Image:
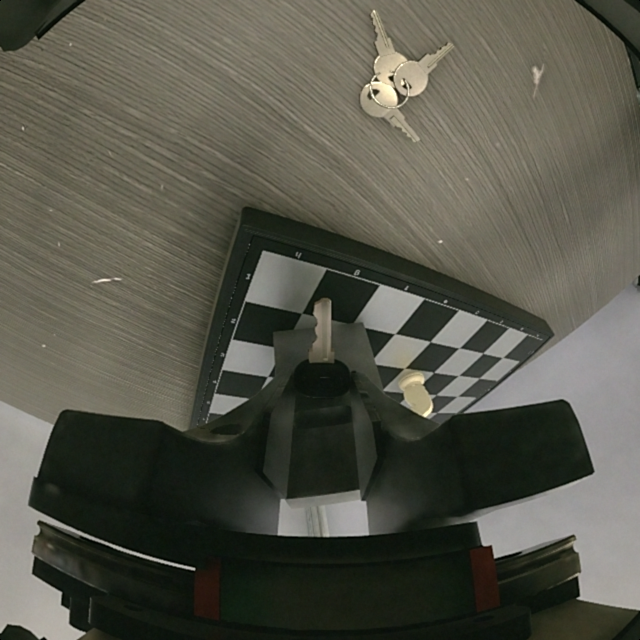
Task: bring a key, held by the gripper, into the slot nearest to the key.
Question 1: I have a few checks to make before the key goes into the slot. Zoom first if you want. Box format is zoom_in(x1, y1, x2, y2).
zoom_in(230, 240, 430, 440)
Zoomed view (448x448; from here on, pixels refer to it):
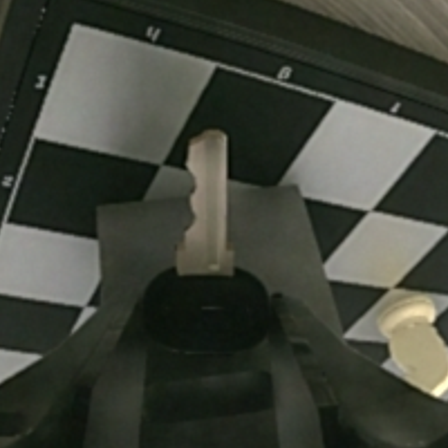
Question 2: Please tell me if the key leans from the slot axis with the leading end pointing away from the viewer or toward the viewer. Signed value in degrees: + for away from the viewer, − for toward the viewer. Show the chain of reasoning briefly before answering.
If it were straight, the key would be seen about 29° from end-on
It's seen about 31° from end-on
Its tail end leans 31 - 29 = 2° away from the viewer, so its leading end points toward the viewer
Answer: -2
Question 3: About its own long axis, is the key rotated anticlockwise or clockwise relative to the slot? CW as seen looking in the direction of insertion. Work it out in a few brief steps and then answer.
Across its leading end, its midline runs from [170, 346] to [243, 348]
Matched to the slot, that would run from [170, 352] to [243, 343]
So it's rolled about 10° clockwise
Answer: clockwise
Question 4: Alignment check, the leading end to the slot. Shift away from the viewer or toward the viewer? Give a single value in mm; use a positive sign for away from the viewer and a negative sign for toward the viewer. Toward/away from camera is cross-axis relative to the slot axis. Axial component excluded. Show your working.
Leading end at [207, 347], slot at [209, 397]
Gap along the axis ≈ 9.4 mm
Pushed straight in, it lands at [207, 367]
Its miss has a component of 30.1 px away from the viewer
Scale that way ≈ 3.77 px/mm
Offset = 30.1 / 3.77 = 8.0 mm
Answer: -8.0
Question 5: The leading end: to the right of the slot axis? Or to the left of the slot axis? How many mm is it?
0.3 mm left
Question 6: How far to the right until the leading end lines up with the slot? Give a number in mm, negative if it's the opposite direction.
0.3
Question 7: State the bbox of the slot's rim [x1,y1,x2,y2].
[138, 367, 281, 426]
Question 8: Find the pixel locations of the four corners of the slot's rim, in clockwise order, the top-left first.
[138, 384], [273, 367], [281, 408], [142, 426]
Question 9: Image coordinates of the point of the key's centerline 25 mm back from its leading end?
[205, 282]
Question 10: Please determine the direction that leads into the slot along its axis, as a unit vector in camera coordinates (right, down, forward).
[0.02, 0.69, 0.73]
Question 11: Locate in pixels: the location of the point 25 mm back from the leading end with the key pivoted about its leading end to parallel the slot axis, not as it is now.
[205, 285]
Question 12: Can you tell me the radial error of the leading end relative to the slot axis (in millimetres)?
8.0
